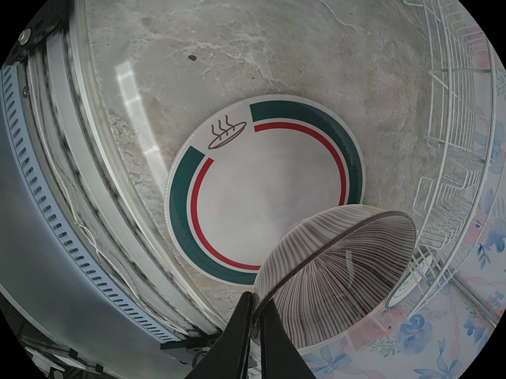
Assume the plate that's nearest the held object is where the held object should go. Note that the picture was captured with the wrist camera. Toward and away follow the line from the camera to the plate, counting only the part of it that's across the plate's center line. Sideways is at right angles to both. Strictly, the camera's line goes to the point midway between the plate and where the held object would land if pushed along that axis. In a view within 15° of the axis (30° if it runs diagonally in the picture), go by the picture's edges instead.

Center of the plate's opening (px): (280, 213)
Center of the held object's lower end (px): (305, 243)
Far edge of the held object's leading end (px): (316, 258)
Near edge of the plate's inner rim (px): (213, 122)
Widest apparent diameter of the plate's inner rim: 203 px
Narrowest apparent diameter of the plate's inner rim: 175 px
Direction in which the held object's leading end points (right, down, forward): [-0.23, -0.36, 0.90]
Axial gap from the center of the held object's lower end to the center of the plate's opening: 22.7 mm
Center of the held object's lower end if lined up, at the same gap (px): (292, 229)
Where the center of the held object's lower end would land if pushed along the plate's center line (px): (293, 227)
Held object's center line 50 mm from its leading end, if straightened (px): (339, 292)
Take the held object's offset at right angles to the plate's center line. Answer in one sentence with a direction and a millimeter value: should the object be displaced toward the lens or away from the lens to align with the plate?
It should be displaced 20.5 mm toward the lens.
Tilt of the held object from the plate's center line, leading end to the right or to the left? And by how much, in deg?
Left, 1.1°
